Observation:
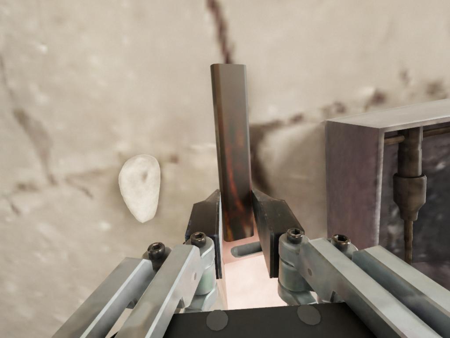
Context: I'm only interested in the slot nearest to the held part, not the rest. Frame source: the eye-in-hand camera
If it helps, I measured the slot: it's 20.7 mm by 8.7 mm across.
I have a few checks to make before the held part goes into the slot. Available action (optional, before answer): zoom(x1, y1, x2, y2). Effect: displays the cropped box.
zoom(150, 100, 320, 270)
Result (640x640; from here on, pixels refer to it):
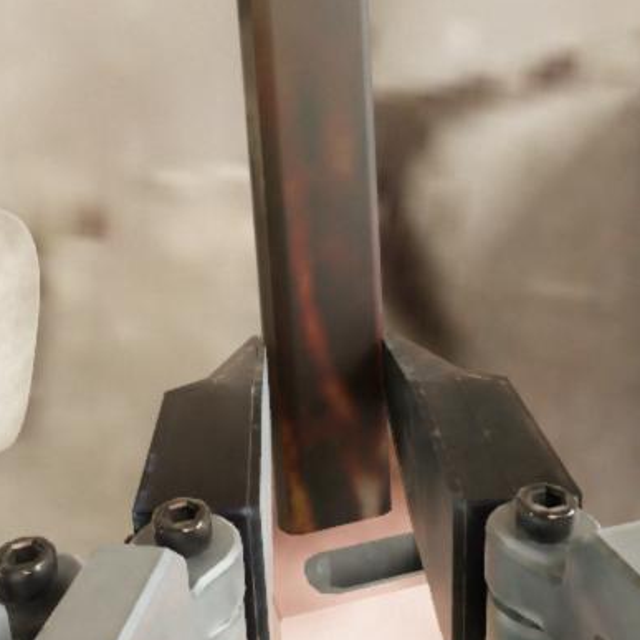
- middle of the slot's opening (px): (381,560)
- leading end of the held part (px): (334,514)
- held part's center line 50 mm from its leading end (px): (316,219)
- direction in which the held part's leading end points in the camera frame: [0.07, 0.98, 0.20]
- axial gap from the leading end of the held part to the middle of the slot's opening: 4 mm
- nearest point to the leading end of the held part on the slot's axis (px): (380,536)
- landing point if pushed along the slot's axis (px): (335,537)
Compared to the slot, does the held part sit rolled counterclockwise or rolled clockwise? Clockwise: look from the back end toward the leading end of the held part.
counterclockwise
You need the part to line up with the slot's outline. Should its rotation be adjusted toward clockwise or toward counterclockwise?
It should be adjusted toward clockwise.
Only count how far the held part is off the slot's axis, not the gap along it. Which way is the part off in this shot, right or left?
It's off to the left.
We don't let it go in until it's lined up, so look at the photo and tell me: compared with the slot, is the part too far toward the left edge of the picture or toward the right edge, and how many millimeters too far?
Toward the left edge, 7 mm
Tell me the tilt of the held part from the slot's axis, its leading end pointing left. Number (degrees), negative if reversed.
0
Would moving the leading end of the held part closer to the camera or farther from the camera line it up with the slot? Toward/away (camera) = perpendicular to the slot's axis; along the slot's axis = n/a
closer
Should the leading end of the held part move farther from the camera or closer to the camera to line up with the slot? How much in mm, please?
closer, 6 mm
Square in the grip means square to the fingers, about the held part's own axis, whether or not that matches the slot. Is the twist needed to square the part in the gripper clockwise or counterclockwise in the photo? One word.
clockwise
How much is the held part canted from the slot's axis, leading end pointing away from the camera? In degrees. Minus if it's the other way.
-5
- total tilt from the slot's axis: 5°
